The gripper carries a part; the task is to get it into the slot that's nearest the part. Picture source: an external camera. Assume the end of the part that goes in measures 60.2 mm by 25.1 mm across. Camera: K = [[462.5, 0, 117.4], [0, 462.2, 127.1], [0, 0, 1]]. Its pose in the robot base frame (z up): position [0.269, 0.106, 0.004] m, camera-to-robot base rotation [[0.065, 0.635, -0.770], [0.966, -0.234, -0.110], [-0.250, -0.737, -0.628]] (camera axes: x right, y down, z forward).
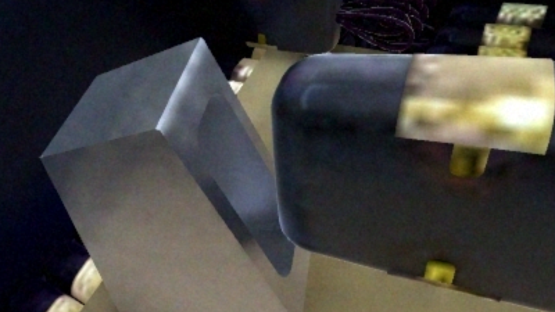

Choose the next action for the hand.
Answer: Swing the part's rear end 18° toward the top of the picture and 8° nearer to the camera, pivoting on its leading end. Roll it 3° anticlockwise, as seen from its rear end. Move the part 8 mm toward the bottom of the picture. Then push it straight in.
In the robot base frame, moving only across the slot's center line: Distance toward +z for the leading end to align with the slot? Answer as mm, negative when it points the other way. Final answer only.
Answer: -6
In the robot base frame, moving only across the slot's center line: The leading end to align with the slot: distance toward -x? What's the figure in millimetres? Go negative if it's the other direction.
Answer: -6
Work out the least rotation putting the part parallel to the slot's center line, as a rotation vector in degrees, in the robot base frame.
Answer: [16, -11, 7]
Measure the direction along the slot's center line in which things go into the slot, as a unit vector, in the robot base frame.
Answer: [-0.41, -0.84, -0.36]
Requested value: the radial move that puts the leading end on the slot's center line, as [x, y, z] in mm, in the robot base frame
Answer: [6.0, -0.5, -5.8]
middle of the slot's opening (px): x=253, y=188
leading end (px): x=278, y=155
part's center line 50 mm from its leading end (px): x=504, y=189
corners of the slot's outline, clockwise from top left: x=216, y=81, x=299, y=220, x=288, y=288, x=190, y=144
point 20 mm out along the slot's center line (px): x=323, y=179
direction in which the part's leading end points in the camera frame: [-0.84, -0.12, 0.54]
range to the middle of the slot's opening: 14.3 cm
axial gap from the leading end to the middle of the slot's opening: 10 mm
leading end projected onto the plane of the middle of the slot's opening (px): x=247, y=160
